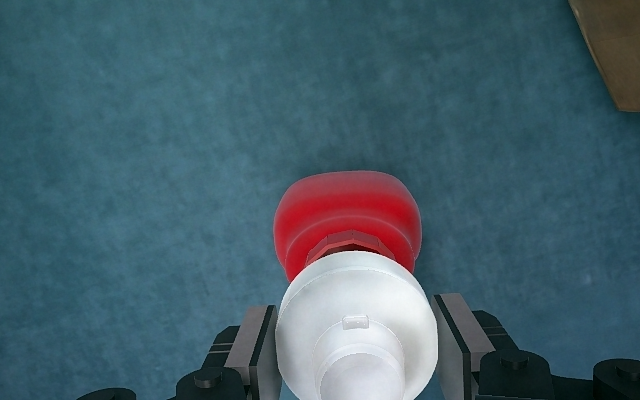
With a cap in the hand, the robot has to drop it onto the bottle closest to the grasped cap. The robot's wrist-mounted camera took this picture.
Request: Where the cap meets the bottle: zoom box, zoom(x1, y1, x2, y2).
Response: zoom(180, 90, 490, 400)
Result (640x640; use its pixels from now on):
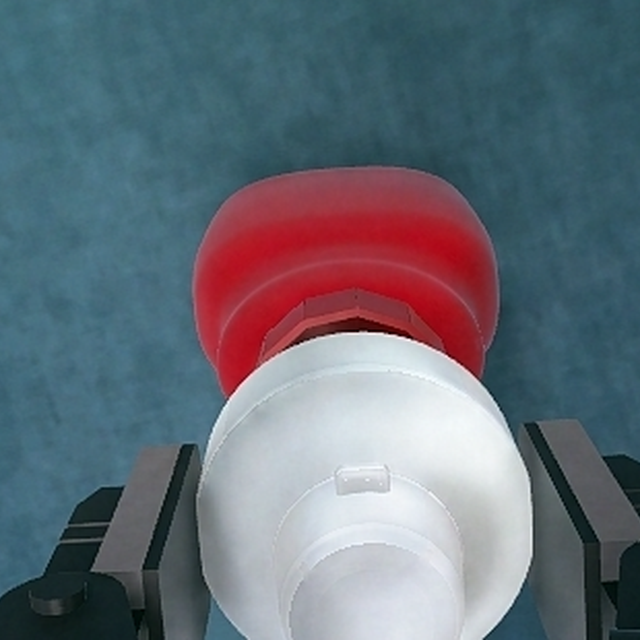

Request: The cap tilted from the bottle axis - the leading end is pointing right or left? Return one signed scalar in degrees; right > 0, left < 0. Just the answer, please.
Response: 0

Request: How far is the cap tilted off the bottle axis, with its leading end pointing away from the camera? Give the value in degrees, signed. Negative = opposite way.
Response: 0

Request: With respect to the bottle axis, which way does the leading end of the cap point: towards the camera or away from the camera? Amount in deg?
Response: 0°

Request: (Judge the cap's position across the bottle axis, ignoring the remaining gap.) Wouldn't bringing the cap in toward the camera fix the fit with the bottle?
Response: No

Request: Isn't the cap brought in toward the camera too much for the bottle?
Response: Yes

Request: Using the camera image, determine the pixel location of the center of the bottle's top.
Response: [354, 411]

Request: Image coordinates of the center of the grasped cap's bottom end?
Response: [360, 480]

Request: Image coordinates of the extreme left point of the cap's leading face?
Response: [204, 491]

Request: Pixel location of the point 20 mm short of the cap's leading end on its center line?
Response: [366, 551]

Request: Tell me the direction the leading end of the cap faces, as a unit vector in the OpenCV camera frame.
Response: [0.02, -0.21, 0.98]

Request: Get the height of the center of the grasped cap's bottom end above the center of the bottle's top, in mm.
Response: 43.2

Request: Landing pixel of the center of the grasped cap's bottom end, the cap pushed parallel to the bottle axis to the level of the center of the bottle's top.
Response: [352, 375]

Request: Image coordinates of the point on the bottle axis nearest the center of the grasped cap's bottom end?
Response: [362, 524]
